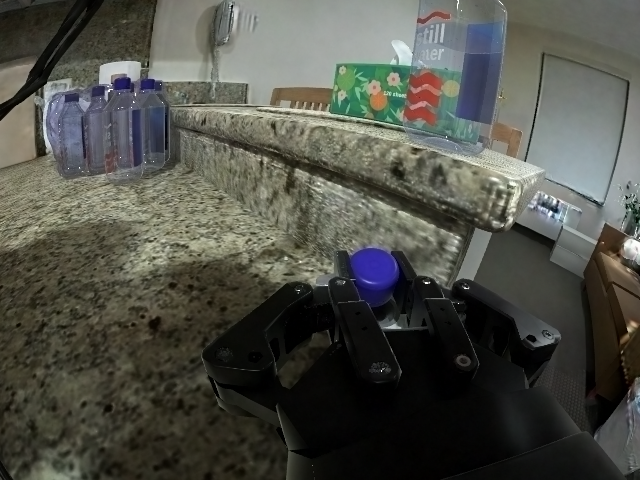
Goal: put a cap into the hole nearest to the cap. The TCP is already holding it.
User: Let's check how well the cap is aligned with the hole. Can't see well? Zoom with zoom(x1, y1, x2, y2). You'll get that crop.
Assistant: zoom(310, 250, 420, 360)
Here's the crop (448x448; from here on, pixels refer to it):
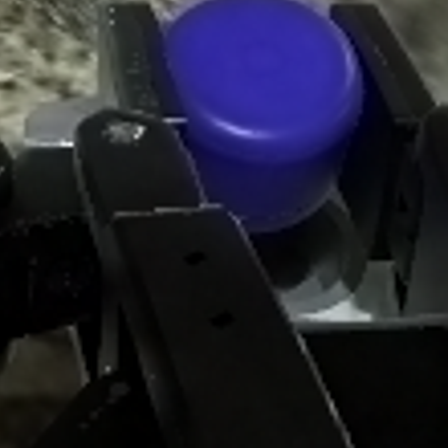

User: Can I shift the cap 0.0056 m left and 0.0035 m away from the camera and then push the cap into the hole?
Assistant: Not yet. That move goes the wrong way. Swing the cap's top 19° away from the camera, pivoting on its leading end. Move the cap 0.0056 m right and 0.0035 m away from the camera. Then slide it straight in.
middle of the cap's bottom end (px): (241, 149)
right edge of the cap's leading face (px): (337, 174)
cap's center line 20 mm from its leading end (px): (262, 62)
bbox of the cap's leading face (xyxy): [142, 72, 338, 234]
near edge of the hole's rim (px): (239, 298)
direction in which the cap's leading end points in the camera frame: [0.00, 0.70, 0.71]
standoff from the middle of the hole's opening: 0.0178 m
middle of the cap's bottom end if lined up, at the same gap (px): (281, 146)
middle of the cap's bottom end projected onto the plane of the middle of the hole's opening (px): (217, 240)
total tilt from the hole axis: 19°
